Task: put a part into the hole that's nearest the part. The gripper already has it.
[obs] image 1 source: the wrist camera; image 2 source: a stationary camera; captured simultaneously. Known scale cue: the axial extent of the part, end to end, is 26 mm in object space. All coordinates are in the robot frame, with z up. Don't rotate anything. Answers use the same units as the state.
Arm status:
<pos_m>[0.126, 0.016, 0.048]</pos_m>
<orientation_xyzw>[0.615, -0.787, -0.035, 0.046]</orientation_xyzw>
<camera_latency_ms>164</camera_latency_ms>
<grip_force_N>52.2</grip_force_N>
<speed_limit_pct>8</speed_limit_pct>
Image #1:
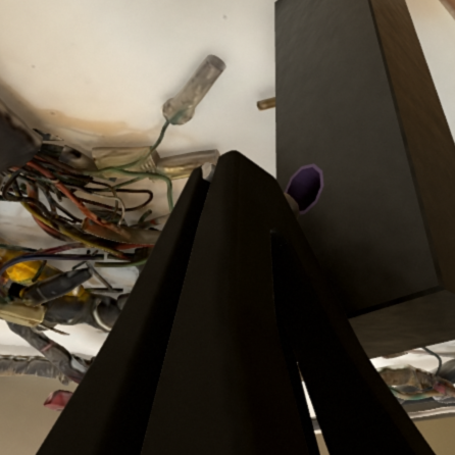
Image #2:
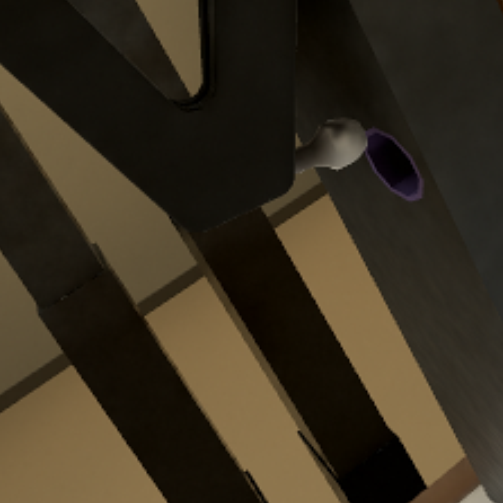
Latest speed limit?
8%
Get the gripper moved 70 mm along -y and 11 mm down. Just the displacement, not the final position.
[0.000, -0.070, -0.011]
